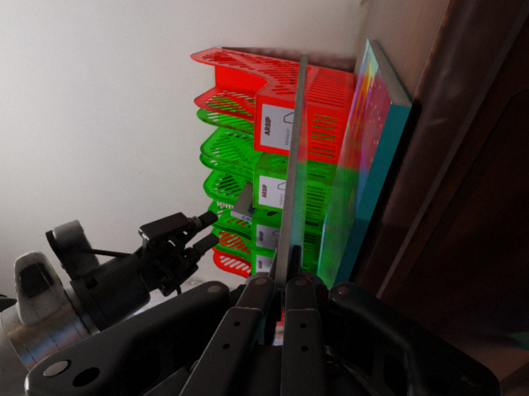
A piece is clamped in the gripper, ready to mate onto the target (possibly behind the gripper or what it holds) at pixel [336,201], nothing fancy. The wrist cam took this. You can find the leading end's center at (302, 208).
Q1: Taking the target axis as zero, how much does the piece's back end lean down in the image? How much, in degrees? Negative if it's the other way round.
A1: 8.3

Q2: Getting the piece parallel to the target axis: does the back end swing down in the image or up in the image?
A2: up

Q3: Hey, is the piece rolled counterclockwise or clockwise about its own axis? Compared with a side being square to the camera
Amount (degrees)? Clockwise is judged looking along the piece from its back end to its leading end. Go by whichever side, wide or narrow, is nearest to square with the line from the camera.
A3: 23.8° counterclockwise

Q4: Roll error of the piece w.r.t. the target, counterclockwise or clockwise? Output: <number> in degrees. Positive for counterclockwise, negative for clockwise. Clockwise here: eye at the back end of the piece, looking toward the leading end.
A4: -24.4
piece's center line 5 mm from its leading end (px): (297, 208)
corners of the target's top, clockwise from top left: (367, 37), (392, 100), (303, 378), (322, 226)
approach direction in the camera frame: [0.98, 0.19, -0.05]
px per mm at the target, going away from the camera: 0.1
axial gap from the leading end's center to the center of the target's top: 31.3 mm
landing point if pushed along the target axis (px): (334, 214)
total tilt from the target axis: 8.3°
